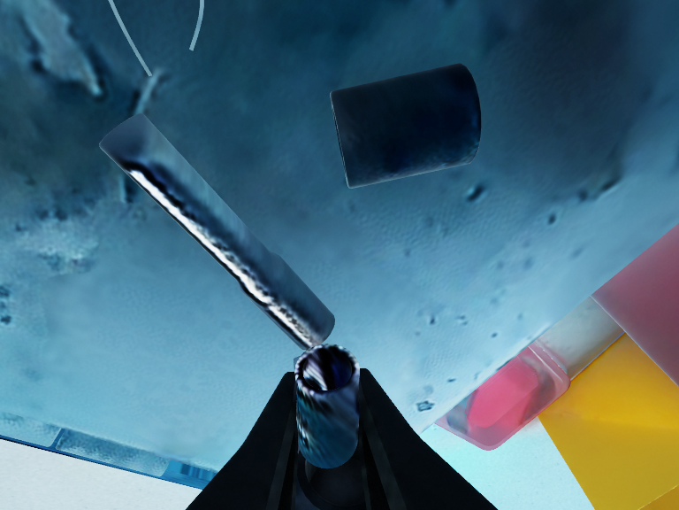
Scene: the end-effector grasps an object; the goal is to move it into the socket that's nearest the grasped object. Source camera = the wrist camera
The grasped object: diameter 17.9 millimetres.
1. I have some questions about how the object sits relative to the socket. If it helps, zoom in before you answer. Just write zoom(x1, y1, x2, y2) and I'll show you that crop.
zoom(230, 260, 480, 510)
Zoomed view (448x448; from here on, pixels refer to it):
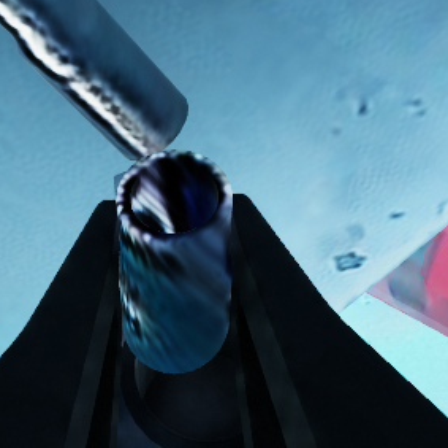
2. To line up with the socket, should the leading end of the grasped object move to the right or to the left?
right
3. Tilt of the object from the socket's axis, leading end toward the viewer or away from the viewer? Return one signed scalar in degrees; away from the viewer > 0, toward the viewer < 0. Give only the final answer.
4
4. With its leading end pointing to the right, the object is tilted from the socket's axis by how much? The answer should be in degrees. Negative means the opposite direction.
0
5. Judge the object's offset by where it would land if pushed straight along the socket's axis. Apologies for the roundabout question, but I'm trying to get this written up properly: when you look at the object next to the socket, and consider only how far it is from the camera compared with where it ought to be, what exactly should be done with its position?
Move it closer to the camera
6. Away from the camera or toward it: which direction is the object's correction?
Toward the camera.
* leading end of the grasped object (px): (175, 318)
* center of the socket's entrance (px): (206, 362)
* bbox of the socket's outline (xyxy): [134, 296, 277, 441]
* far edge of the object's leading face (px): (177, 268)
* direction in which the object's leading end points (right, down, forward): [-0.01, 0.83, 0.56]
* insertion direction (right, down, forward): [-0.01, 0.87, 0.50]
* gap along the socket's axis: 3.0 mm
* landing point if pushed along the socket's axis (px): (176, 328)
